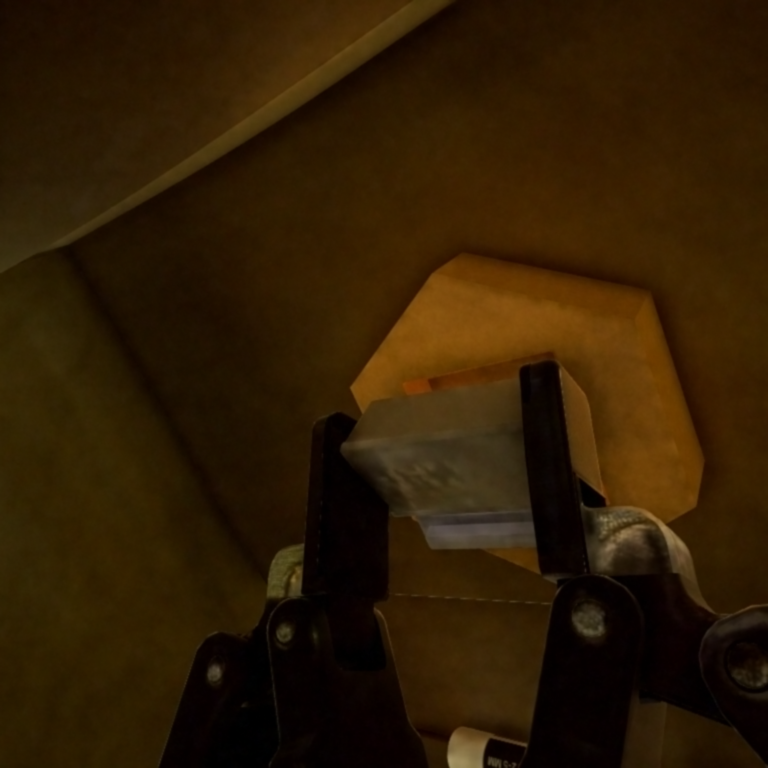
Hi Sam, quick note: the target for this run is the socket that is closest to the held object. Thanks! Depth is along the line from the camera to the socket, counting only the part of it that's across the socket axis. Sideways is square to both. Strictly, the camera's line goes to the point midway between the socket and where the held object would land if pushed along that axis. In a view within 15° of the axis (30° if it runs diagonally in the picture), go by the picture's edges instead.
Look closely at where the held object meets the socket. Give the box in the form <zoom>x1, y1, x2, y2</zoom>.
<zoom>310, 150, 740, 580</zoom>
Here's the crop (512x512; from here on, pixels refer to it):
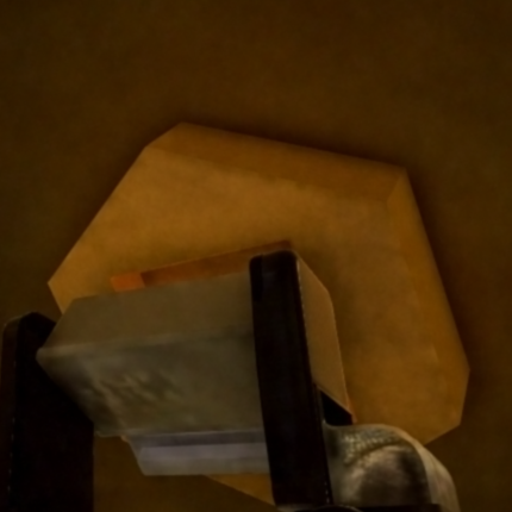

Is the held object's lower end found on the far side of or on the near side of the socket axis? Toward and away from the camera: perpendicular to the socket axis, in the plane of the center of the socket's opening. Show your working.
Leading end at (204, 369), socket at (227, 346)
Gap along the axis ≈ 16.8 mm
Pushed straight in, it lands at (234, 327)
Its miss has a component of 19.5 px to the near side
Scale that way ≈ 3.64 px/mm
Offset = 19.5 / 3.64 = 5.4 mm
So: Near side

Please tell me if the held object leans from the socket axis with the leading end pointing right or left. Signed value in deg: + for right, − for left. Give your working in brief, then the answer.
Leading end at (204, 369)
10 mm back along its center line: (193, 403)
If it were straight, that would be at (184, 398)
The difference has a component of 10.6 px right
At about 5.48 px/mm, that's 10.6 / 5.48 = 1.9 mm
Its tail end leans asin(1.9 / 10) = 11° that way, so its leading end points left
So: -11

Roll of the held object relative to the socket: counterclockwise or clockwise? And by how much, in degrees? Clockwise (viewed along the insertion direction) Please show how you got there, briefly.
Across its leading end, its midline runs from (108, 378) to (315, 359)
Matched to the socket, that would run from (113, 387) to (312, 348)
So it's rolled about 6° clockwise
So: Clockwise, 6 deg

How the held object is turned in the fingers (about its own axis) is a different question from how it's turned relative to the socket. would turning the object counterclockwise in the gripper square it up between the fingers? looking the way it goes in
yes

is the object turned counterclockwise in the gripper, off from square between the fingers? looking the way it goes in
no

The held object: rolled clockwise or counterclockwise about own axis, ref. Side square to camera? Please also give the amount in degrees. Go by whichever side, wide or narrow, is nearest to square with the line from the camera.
Counterclockwise, 31 deg
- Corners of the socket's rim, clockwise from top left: (109, 277), (288, 236), (358, 422), (178, 431)
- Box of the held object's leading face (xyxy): [71, 262, 341, 451]
